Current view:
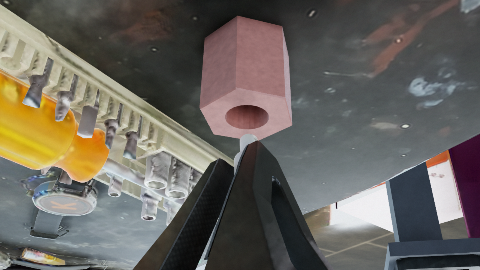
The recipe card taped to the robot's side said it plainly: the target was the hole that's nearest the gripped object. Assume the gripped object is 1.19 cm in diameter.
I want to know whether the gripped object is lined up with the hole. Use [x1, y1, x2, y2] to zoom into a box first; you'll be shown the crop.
[200, 80, 300, 180]
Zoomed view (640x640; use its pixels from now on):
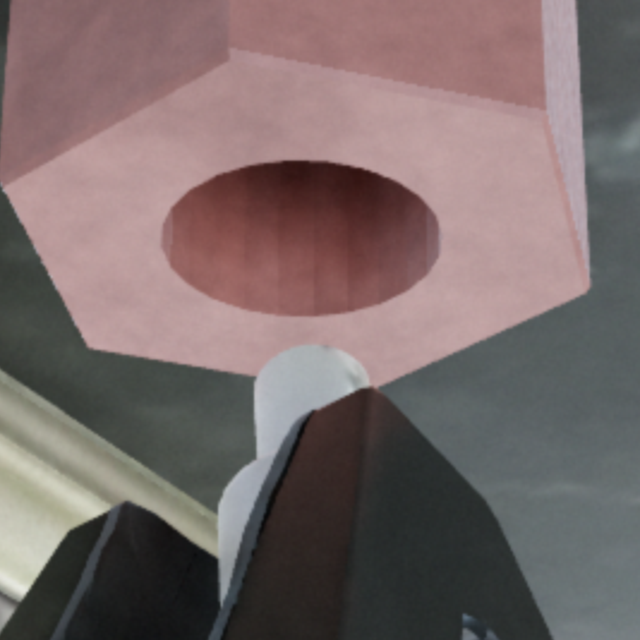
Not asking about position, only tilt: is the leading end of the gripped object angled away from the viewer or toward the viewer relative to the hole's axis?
Away
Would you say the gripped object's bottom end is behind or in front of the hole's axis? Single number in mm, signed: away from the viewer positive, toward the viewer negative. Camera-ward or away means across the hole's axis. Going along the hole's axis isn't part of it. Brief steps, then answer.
Leading end at (311, 384), hole at (301, 241)
Gap along the axis ≈ 8.0 mm
Pushed straight in, it lands at (312, 274)
Its miss has a component of 32.4 px away from the viewer
Scale that way ≈ 8.93 px/mm
Offset = 32.4 / 8.93 = 3.6 mm
Final answer: +3.6
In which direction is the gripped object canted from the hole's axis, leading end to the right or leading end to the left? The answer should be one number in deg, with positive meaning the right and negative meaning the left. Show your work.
Leading end at (311, 384)
10 mm back along its center line: (319, 498)
If it were straight, that would be at (310, 529)
The difference has a component of 8.7 px to the right
At about 17.09 px/mm, that's 8.7 / 17.09 = 0.5 mm
Its back end leans asin(0.5 / 10) = 3° that way, so its leading end points to the left
Final answer: -3
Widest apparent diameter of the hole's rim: 282 px
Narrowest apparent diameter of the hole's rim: 156 px
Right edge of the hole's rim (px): (442, 242)
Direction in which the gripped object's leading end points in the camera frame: [-0.03, -0.66, 0.75]
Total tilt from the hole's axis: 18°
